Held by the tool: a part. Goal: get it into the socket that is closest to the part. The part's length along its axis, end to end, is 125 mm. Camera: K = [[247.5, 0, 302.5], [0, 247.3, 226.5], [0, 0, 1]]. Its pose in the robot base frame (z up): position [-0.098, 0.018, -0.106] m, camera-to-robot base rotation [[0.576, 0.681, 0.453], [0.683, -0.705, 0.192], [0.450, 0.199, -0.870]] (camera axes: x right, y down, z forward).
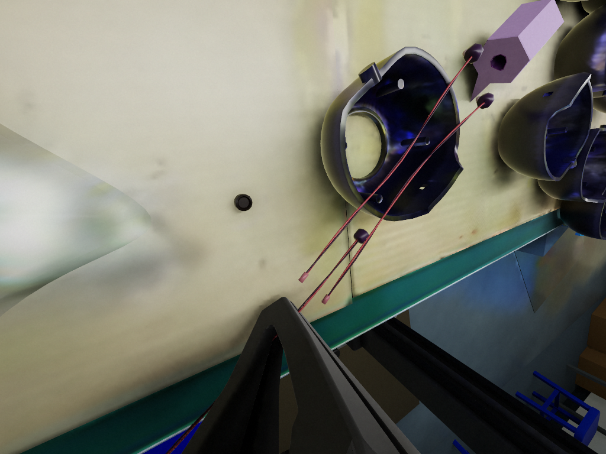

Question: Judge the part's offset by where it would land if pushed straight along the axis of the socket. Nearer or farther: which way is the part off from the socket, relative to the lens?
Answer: Farther
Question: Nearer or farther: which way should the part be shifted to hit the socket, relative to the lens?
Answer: Nearer
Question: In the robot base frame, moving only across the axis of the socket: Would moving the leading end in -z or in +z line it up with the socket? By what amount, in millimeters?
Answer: 1.0 mm -z
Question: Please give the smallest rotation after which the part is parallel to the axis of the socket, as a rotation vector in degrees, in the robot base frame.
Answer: [0, 0, -1]
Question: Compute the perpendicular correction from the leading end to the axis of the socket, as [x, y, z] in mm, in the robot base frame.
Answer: [-8.5, 0.0, -1.0]
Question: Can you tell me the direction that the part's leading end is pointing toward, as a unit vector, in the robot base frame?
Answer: [-0.01, 1.00, 0.00]
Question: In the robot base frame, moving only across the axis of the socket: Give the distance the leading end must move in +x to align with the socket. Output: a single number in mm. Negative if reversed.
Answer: -8.5
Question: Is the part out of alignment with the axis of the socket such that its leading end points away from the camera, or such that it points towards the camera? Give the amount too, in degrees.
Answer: 0.6 deg towards
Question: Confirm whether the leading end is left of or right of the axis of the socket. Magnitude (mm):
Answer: 7.4 mm right
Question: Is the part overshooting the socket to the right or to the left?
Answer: right
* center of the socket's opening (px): (499, 62)
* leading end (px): (365, 232)
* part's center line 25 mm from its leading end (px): (329, 272)
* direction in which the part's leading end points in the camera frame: [0.67, -0.71, 0.18]
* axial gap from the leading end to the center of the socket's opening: 122.5 mm
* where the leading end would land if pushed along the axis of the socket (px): (504, 76)
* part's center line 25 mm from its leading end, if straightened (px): (329, 272)
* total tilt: 0.8 deg
